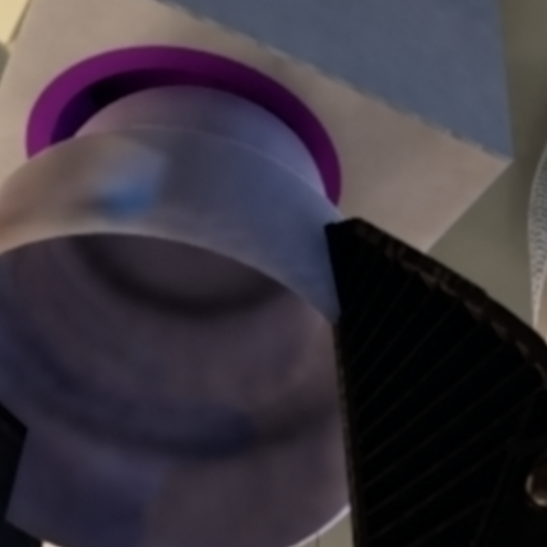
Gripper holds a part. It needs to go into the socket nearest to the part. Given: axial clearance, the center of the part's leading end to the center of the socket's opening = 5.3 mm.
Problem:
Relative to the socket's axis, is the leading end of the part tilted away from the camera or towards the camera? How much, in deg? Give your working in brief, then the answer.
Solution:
Leading end at (191, 200)
50 mm back along its center line: (144, 397)
If it were straight, that would be at (129, 452)
The difference has a component of 45.6 px towards the camera
At about 3.47 px/mm, that's 45.6 / 3.47 = 13.1 mm
Its rear end leans asin(13.1 / 50) = 15° that way, so its leading end points away from the camera
So: away, 15 degrees
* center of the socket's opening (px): (180, 173)
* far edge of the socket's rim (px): (160, 255)
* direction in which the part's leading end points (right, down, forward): [0.14, -0.46, 0.88]
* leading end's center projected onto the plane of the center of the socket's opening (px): (197, 179)
